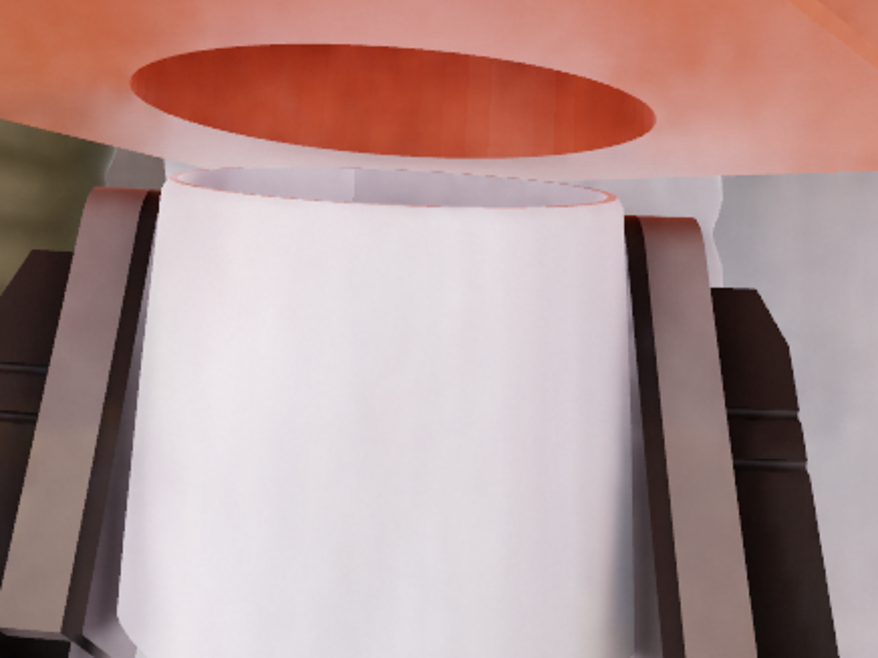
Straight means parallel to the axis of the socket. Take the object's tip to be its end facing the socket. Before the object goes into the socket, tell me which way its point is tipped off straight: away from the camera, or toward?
Toward
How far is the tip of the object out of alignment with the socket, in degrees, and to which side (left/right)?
2 degrees, left
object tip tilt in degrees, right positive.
-2
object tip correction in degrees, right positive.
2
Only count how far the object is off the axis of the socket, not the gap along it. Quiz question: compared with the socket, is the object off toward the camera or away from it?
Away from it
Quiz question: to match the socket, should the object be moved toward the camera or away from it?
Toward it
